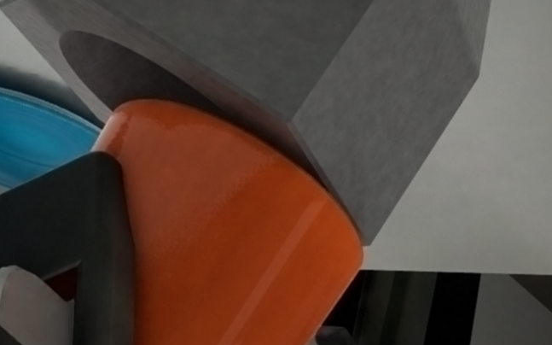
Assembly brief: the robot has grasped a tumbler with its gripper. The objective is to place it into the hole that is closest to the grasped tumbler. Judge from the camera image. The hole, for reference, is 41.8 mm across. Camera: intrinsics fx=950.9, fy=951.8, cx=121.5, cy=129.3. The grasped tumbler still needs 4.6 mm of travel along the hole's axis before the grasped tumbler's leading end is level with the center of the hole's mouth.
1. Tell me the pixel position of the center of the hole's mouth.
(172,121)

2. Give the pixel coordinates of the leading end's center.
(231,193)

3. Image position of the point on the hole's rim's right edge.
(288,202)

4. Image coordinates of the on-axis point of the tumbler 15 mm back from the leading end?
(176,278)

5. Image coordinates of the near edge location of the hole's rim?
(188,84)

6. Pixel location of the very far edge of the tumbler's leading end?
(199,229)

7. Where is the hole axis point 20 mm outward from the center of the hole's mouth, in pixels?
(93,230)

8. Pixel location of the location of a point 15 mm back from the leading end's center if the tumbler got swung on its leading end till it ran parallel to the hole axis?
(171,279)

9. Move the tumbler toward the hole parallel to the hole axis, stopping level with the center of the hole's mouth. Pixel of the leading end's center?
(249,167)

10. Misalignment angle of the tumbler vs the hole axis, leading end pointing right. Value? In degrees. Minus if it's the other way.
-1

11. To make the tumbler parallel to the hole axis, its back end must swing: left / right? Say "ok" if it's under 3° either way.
ok

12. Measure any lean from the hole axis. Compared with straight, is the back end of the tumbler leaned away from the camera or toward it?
Toward the camera

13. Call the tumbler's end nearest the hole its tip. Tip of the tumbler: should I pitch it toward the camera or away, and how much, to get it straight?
Toward, 10°

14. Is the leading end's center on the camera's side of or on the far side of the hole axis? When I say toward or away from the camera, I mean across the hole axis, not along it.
camera's side

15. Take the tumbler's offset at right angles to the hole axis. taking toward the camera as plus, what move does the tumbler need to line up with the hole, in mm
-3.7 mm

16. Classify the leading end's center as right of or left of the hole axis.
right

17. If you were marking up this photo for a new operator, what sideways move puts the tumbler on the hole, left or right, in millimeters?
Left, 13.1 mm

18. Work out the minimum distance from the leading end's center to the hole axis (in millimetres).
13.6

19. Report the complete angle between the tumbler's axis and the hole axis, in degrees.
10
